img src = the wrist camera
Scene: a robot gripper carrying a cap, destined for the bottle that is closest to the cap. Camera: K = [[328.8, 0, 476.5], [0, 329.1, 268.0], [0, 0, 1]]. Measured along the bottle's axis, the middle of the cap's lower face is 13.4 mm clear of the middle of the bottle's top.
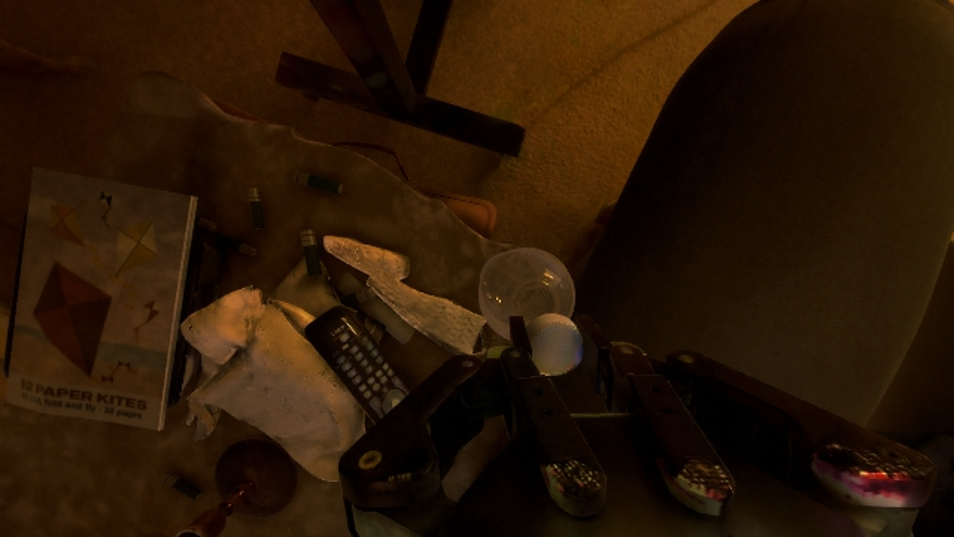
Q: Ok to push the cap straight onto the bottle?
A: No. Swing the cap's tail end 13° toward the top of the picture, pivoting on its leading end. Shift the cap 4 mm to the left and 15 mm toward the top of the picture. Then slide it straight on.
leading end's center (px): (550, 340)
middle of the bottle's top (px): (538, 306)
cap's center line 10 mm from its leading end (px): (554, 350)
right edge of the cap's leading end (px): (579, 340)
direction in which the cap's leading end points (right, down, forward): [0.02, -0.26, 0.97]
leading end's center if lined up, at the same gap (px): (543, 310)
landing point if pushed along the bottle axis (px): (544, 333)
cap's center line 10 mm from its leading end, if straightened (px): (555, 345)
